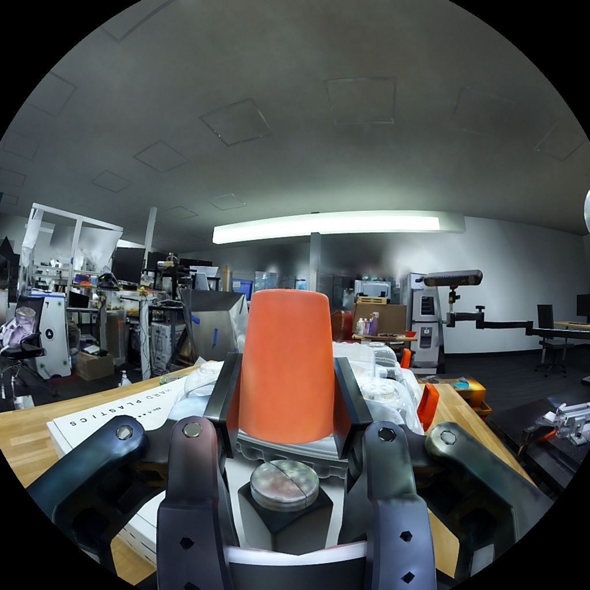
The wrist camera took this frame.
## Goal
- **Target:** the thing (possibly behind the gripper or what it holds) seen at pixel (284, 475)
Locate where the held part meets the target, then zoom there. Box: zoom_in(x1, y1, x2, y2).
zoom_in(140, 230, 460, 550)
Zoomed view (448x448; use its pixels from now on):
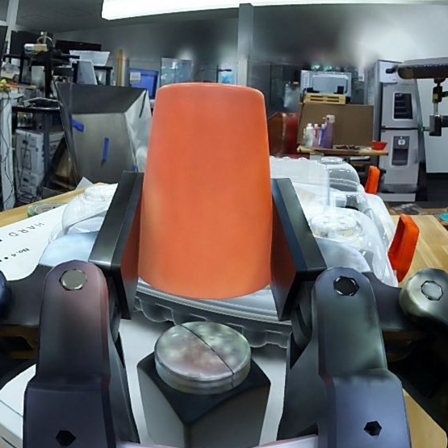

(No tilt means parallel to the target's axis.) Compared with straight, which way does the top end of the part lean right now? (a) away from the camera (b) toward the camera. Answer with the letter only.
a

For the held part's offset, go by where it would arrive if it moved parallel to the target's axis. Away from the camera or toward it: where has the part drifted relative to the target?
Away from it

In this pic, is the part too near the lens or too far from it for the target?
Too far

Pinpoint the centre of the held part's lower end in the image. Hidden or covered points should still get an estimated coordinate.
(204,269)

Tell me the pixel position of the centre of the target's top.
(202,344)

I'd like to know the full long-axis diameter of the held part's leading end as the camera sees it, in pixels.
140 px

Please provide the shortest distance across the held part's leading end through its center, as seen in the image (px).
55 px

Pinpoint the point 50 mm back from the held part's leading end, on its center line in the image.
(209,99)

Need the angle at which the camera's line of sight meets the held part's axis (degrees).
66 deg

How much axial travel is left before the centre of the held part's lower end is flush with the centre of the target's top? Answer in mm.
27.6 mm

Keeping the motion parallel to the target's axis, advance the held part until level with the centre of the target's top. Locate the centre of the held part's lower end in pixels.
(202,336)

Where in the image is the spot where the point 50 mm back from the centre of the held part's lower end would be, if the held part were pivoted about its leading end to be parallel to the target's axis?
(209,97)

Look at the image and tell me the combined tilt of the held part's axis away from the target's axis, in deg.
6 deg
